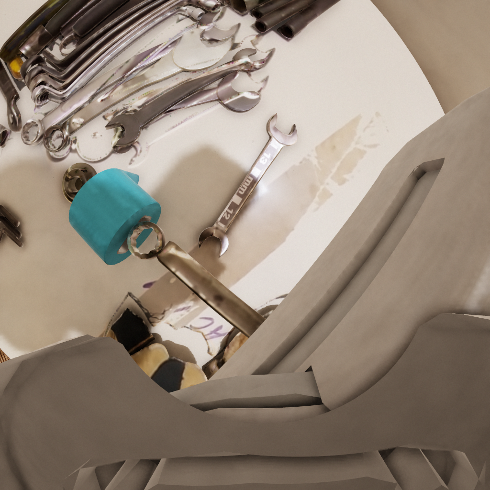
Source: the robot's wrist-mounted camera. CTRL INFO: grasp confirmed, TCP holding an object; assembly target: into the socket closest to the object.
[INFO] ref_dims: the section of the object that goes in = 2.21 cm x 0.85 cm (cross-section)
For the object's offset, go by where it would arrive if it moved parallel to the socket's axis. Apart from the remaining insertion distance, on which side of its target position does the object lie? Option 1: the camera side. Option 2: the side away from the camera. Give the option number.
1
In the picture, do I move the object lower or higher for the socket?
Move it lower in the picture.
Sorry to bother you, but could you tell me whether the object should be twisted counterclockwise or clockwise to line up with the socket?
Counterclockwise
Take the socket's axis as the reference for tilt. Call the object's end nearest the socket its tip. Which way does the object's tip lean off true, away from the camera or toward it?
Away
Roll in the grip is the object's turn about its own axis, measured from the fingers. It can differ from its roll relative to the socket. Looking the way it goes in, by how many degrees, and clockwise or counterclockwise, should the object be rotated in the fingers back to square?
It should be rotated 8.3° counterclockwise back to square.
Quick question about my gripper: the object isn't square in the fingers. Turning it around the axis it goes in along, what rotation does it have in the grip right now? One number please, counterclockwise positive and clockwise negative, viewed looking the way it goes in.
-8.3°
